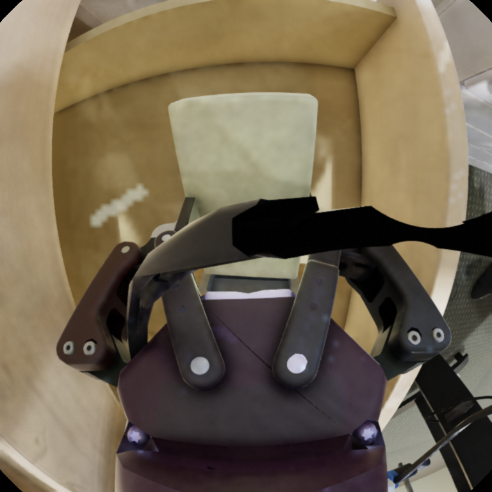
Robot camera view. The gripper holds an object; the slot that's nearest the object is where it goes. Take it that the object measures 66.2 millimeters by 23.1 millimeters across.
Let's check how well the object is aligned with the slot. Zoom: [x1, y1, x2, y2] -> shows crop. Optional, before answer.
[130, 10, 420, 300]
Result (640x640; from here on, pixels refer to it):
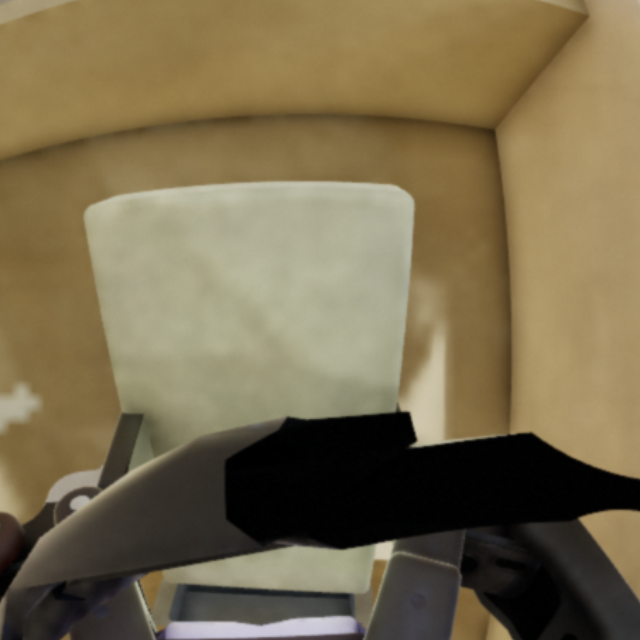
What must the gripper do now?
Tilt the object's rear end 2 degrees away from the camera, pivoting on its leading end. Move the object 2.3 mm left and 3.5 mm away from the camera. Then push it straight in.
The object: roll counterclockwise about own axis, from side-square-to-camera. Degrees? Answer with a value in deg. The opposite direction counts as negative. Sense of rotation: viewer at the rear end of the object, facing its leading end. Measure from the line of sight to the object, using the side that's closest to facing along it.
-8
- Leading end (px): (267, 565)
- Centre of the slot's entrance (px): (263, 600)
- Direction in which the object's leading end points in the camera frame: [0.05, 0.73, 0.68]
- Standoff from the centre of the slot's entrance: 22.0 mm
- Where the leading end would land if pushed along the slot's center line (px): (269, 607)
